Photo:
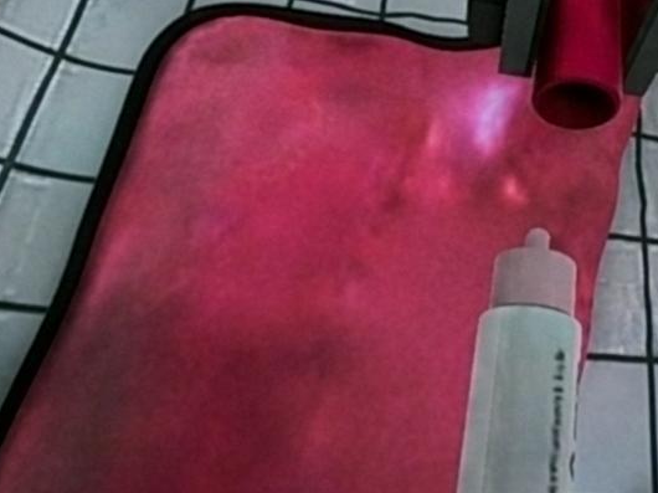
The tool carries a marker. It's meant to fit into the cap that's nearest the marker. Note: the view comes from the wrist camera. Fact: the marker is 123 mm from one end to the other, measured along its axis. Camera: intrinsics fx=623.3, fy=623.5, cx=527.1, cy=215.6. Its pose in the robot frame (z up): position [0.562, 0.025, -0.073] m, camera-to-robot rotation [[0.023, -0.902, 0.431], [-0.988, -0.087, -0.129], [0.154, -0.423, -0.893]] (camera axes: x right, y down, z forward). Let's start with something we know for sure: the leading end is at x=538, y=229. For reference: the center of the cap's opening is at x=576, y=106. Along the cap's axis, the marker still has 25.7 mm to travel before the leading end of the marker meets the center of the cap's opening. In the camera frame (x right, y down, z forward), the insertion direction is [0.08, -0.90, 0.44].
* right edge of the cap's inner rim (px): x=614, y=109
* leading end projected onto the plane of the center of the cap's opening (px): x=549, y=97

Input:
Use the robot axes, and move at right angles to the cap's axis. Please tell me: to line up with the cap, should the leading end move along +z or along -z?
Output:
-z

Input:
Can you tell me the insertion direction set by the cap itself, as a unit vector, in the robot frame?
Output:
[1.00, -0.06, 0.00]

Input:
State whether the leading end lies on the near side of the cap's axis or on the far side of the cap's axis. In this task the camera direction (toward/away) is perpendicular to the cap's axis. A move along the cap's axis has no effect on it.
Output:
near side

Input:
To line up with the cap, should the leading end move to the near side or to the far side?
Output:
far side

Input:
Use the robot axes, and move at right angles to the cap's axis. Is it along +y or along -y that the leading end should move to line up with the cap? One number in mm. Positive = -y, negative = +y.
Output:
5.1

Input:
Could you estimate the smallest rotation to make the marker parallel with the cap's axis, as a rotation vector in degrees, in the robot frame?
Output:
[0, -1, 1]

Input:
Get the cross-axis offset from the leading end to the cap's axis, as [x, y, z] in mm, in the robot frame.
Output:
[-0.3, -5.1, -1.3]
